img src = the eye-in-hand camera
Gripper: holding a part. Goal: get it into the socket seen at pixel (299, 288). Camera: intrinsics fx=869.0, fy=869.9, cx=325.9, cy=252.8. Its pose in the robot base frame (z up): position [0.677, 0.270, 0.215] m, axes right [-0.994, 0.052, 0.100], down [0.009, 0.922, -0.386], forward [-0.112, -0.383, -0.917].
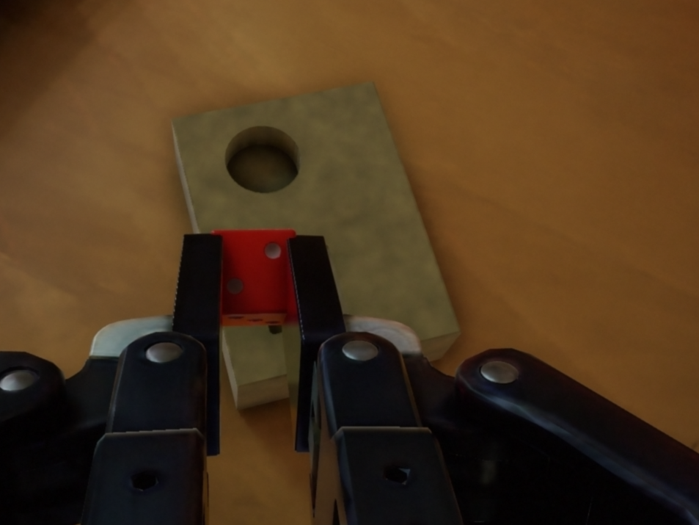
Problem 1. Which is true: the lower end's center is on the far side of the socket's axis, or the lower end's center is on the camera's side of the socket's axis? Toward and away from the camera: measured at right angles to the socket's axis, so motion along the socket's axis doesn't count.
camera's side
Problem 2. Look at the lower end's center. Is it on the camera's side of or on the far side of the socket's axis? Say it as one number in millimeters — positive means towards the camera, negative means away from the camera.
13.2
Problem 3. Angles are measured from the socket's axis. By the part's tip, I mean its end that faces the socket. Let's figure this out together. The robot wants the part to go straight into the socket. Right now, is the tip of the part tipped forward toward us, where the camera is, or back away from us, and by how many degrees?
Back away from us, 10 degrees.
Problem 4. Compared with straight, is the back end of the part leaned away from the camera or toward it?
Toward the camera
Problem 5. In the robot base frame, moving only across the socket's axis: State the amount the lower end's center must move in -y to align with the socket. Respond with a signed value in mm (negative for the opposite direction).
11.5
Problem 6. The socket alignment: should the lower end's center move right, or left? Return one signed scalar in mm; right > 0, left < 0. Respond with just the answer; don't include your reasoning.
9.9
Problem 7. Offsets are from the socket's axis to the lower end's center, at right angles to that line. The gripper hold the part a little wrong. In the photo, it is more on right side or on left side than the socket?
Left side
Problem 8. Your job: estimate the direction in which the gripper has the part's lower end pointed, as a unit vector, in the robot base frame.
[-0.02, -0.17, -0.99]
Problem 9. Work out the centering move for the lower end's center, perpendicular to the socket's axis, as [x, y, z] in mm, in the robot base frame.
[-11.9, -11.5, 0.0]
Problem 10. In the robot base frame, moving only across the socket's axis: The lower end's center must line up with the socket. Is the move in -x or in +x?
-x
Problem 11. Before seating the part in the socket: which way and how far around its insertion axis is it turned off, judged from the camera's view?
clockwise 13°
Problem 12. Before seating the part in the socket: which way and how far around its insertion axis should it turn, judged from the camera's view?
counterclockwise 13°
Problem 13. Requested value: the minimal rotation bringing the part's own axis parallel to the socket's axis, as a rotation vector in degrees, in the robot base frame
[10, -1, 0]
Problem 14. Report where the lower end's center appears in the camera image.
(253, 286)
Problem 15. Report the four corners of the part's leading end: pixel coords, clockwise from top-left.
(213, 248), (291, 247), (294, 325), (213, 327)
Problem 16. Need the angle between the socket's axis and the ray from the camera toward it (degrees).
21°
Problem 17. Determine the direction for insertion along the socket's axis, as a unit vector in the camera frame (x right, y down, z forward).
[-0.10, 0.39, 0.92]
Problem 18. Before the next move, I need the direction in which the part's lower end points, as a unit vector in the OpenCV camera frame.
[-0.09, 0.23, 0.97]
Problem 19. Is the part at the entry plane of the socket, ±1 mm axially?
no
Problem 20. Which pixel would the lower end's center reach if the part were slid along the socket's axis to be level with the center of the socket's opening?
(250, 335)
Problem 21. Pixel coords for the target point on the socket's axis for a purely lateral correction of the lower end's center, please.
(311, 232)
